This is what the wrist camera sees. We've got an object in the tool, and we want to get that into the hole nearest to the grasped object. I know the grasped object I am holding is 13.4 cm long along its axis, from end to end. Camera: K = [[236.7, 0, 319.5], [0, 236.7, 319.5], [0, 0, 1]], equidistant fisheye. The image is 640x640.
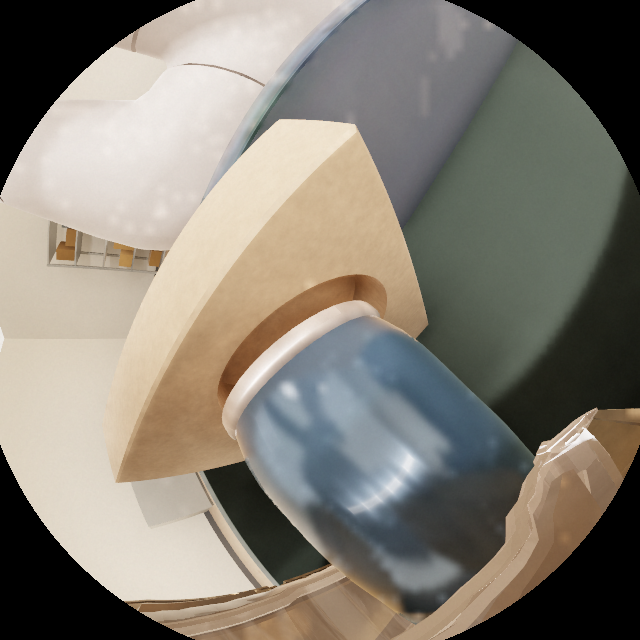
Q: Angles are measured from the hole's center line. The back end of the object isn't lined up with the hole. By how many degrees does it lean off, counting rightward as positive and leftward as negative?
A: +4°
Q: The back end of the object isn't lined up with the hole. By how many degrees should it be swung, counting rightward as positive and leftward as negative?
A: -4°
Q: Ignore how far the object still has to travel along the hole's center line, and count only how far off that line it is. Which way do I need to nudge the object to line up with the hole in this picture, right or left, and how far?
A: Right, 4.2 mm
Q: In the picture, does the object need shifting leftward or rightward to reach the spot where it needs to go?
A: It needs shifting rightward.
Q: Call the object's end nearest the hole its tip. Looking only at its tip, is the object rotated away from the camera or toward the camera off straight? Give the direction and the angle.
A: Toward the camera, 3°
